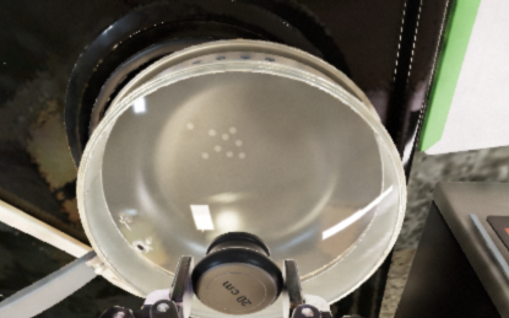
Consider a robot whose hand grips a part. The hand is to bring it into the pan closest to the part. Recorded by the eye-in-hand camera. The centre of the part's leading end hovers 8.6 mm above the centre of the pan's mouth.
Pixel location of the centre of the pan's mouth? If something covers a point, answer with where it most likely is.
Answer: (239, 201)

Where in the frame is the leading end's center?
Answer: (240, 205)

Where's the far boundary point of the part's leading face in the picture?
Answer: (237, 292)

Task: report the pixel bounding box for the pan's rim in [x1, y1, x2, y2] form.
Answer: [96, 46, 386, 286]

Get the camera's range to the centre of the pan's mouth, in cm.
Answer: 25.3 cm

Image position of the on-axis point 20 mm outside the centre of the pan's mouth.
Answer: (239, 219)

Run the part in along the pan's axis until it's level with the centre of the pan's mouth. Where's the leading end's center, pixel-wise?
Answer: (240, 198)

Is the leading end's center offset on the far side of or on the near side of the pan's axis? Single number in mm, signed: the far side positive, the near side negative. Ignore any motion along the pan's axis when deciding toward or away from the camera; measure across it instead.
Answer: -3.5

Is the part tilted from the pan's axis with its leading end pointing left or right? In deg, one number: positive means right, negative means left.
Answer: 0

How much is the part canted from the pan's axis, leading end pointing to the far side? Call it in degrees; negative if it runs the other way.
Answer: +3

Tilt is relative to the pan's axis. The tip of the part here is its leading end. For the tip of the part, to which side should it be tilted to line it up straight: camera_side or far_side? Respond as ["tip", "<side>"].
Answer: ["tip", "camera_side"]
